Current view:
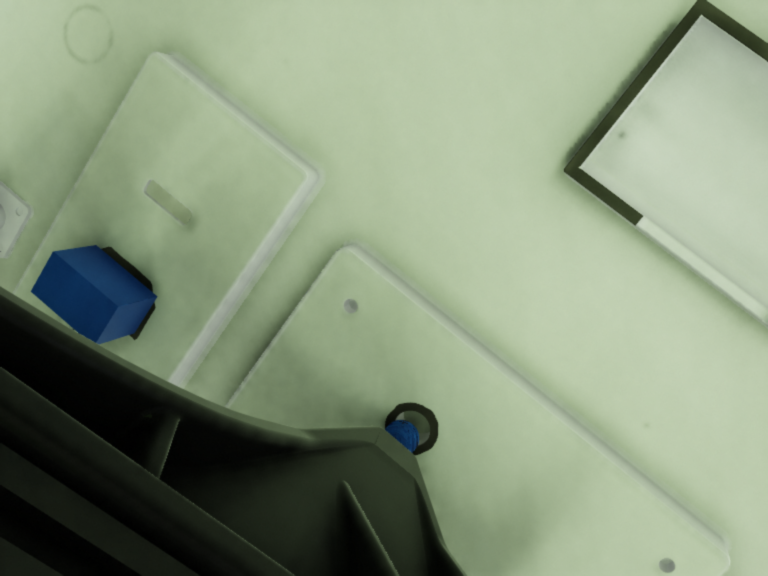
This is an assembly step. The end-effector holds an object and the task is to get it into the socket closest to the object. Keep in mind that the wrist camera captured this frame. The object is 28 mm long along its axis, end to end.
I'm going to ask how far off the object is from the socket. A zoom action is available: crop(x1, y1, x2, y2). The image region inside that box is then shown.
crop(360, 390, 460, 490)
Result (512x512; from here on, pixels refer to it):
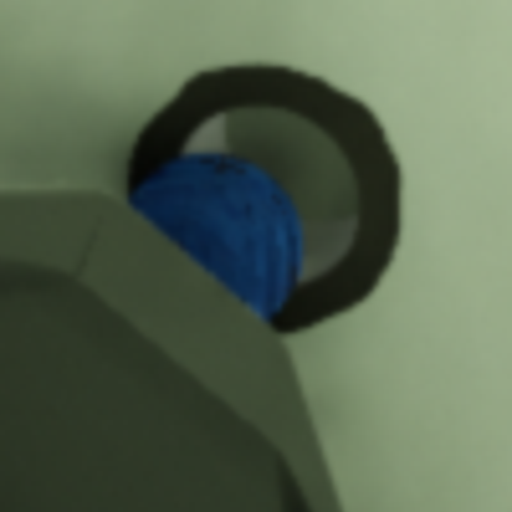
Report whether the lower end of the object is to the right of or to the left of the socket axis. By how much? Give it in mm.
2.0 mm left
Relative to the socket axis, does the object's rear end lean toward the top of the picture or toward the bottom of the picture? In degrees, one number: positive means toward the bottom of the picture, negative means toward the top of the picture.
-1
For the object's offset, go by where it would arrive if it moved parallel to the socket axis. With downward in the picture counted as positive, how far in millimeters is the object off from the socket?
+1.7 mm
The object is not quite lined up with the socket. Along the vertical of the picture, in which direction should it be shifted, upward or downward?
Upward
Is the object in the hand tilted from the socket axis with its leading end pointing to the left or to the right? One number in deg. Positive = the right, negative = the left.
+1
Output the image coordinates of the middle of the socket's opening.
[264, 199]
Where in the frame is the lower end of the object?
[215, 237]
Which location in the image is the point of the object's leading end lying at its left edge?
[127, 228]
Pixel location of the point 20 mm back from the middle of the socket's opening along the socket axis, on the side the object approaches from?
[148, 357]
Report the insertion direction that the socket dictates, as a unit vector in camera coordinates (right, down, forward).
[0.27, -0.15, 0.95]
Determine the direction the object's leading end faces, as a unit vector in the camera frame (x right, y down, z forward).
[0.29, -0.13, 0.95]
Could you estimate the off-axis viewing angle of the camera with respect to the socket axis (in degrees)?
23
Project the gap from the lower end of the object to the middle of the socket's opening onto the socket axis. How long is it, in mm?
1.1 mm
